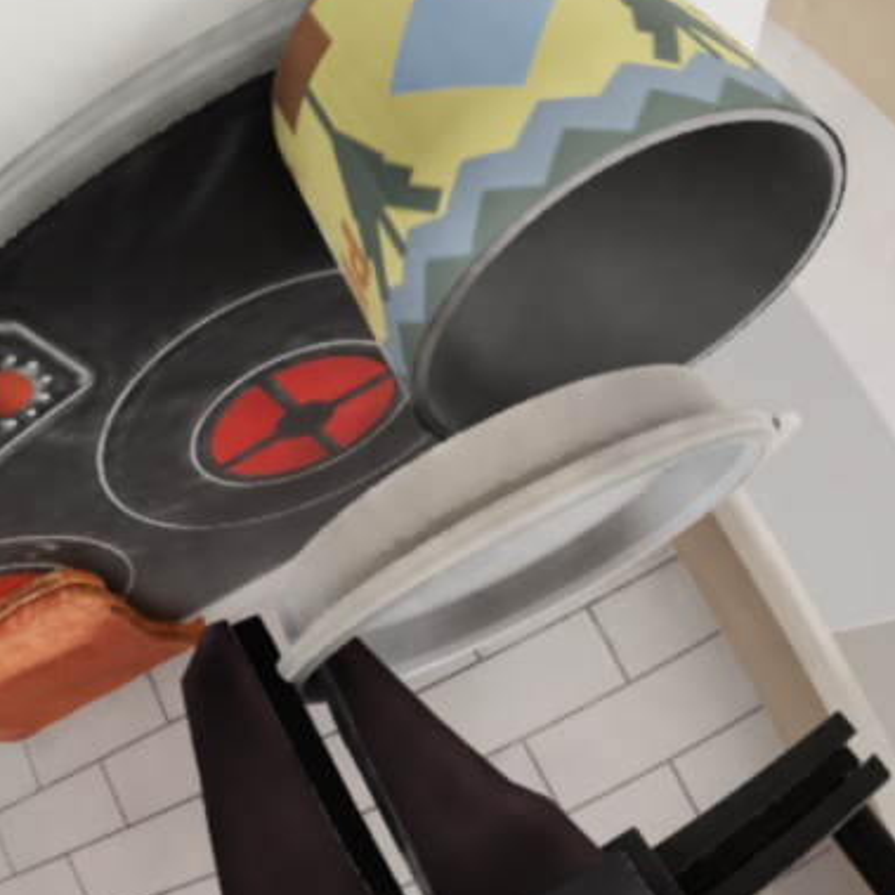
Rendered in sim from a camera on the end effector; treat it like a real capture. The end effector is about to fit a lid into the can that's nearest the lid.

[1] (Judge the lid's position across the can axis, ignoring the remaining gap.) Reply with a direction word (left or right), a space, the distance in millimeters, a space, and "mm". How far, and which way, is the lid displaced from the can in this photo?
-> left 28 mm
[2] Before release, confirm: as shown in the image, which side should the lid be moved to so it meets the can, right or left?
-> Right
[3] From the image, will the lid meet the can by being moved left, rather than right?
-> No
